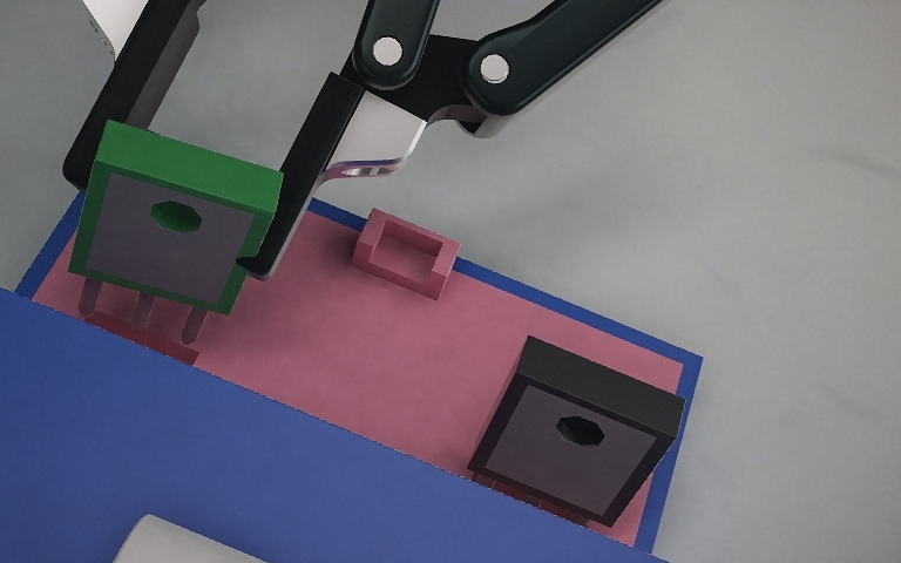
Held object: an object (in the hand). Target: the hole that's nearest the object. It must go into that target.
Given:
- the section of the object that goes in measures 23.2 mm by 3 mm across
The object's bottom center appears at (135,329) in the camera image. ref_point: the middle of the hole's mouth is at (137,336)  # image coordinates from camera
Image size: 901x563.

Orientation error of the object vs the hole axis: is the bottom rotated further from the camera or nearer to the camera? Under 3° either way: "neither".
neither
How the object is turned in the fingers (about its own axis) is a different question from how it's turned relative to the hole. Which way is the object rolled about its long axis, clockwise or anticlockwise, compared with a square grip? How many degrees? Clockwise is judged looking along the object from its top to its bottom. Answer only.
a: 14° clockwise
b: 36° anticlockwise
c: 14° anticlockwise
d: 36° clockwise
c
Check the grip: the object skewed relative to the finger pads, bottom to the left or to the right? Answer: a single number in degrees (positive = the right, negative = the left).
-1
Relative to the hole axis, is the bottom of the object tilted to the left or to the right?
left
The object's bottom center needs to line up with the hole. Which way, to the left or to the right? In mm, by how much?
right, 0.3 mm
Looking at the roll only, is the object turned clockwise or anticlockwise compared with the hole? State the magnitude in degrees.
anticlockwise, 13°
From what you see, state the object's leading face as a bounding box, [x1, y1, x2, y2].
[79, 310, 191, 347]
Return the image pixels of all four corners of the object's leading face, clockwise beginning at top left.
(81,310), (191,339), (189,347), (79,318)
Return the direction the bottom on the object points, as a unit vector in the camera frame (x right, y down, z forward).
[-0.36, 0.52, 0.77]
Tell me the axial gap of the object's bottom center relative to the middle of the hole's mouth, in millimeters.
2.8 mm
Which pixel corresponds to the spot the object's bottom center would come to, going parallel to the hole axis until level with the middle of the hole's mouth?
(135,336)
